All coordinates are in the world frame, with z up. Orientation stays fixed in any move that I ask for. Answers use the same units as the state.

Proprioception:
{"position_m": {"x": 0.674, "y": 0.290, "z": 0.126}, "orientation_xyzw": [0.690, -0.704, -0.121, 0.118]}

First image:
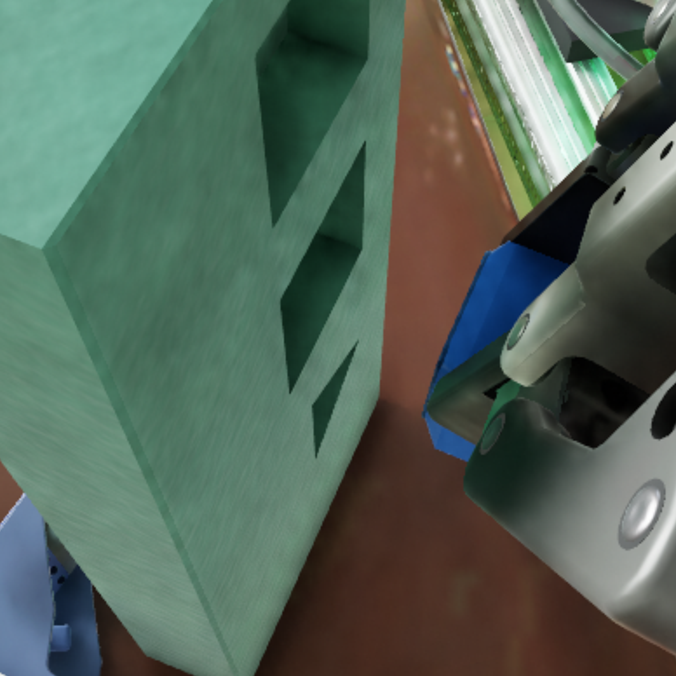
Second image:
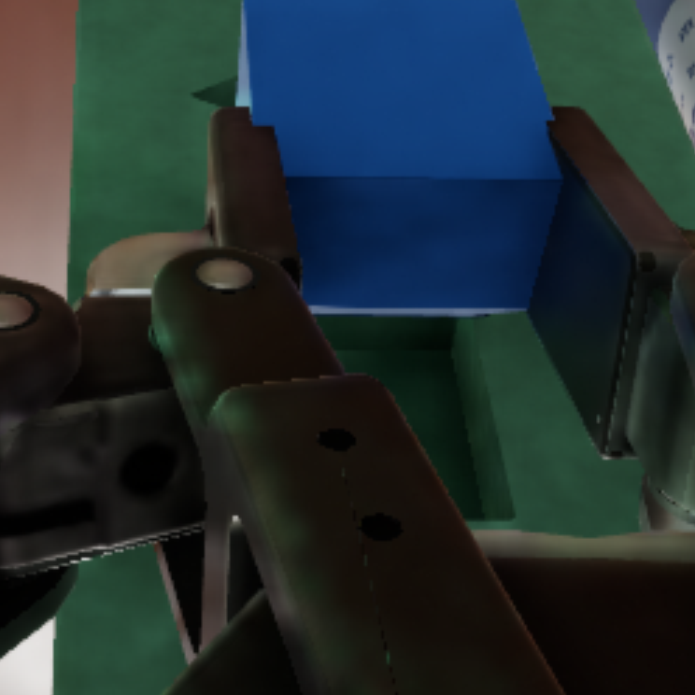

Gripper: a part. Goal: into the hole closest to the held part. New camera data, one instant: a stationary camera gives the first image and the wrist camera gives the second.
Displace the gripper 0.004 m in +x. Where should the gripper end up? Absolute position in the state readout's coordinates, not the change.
{"x": 0.678, "y": 0.290, "z": 0.126}
